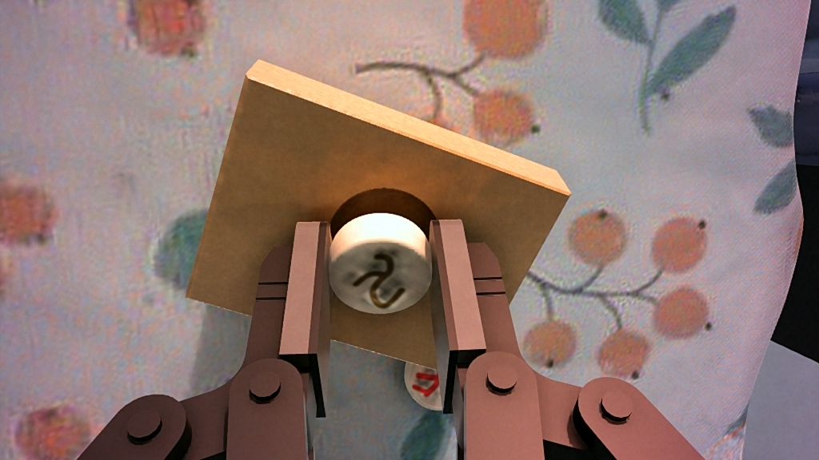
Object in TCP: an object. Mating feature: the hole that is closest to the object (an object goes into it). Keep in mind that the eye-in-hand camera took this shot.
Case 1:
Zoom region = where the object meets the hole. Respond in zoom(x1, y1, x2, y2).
zoom(290, 120, 540, 370)
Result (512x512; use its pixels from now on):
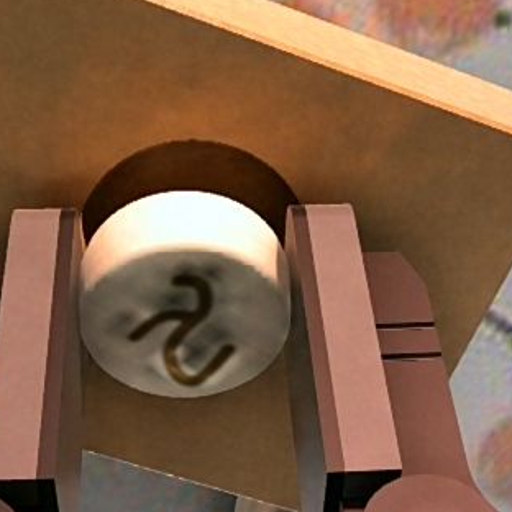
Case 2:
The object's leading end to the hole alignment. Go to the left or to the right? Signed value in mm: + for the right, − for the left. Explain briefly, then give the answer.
Leading end at x=184, y=268, hole at x=192, y=245
Gap along the axis ≈ 2.8 mm
Pushed straight in, it lands at x=184, y=256
Its miss has a component of 7.8 px to the left
Scale that way ≈ 8.54 px/mm
Offset = 7.8 / 8.54 = 0.9 mm
So: 0.9
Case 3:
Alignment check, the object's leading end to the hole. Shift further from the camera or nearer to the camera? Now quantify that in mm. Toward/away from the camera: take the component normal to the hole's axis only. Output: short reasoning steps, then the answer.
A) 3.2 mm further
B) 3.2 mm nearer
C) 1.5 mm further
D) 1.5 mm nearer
Leading end at x=184, y=268, hole at x=192, y=245
Gap along the axis ≈ 2.8 mm
Pushed straight in, it lands at x=184, y=256
Its miss has a component of 11.4 px further from the camera
Scale that way ≈ 7.47 px/mm
Offset = 11.4 / 7.47 = 1.5 mm
So: D
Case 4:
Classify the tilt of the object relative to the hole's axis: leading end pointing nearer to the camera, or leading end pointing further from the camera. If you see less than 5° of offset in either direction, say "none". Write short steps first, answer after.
If it were straight, the object would be seen about 29° from end-on
It's seen about 40° from end-on
Its back end leans 40 - 29 = 11° further from the camera, so its leading end points nearer to the camera
So: nearer
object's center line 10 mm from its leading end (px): x=185, y=326
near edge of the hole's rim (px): x=194, y=139
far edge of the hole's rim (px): x=190, y=342
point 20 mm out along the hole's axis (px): x=191, y=337
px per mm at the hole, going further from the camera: 7.5
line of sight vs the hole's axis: 28°
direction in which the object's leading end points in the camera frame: [-0.05, -0.61, 0.79]
